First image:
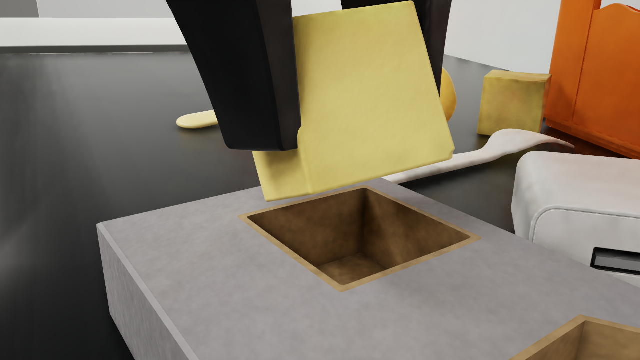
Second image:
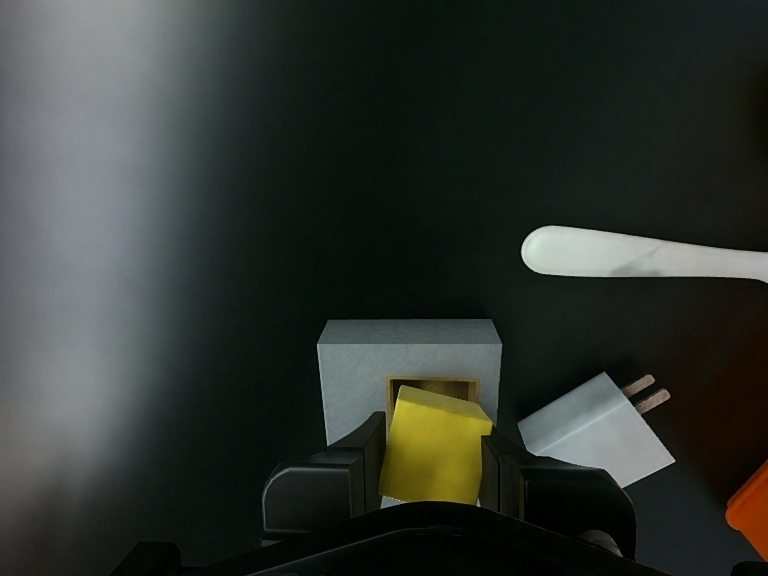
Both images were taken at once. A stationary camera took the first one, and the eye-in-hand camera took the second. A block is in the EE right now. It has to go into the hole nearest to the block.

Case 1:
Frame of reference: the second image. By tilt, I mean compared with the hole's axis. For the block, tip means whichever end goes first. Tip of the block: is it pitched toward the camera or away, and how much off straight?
Away, 24.7°
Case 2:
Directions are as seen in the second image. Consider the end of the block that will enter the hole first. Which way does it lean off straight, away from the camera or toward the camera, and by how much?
Away from the camera, 24.7°
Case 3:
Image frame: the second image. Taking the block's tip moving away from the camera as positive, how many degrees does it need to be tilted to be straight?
-24.7°
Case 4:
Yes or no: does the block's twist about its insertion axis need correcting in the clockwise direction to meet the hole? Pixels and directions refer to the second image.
No
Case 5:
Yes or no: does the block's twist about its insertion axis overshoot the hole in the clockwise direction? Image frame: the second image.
Yes
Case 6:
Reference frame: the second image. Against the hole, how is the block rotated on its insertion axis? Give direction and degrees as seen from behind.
Clockwise 12.4°
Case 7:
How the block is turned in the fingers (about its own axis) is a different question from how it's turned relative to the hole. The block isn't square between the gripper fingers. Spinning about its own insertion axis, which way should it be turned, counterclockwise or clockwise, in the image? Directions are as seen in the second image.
counterclockwise
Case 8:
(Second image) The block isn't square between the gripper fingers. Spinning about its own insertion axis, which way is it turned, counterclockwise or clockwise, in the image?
clockwise
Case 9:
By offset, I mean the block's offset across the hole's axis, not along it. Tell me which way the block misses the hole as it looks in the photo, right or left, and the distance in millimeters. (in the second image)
Left, 0.9 millimeters
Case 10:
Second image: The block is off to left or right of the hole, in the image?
Left
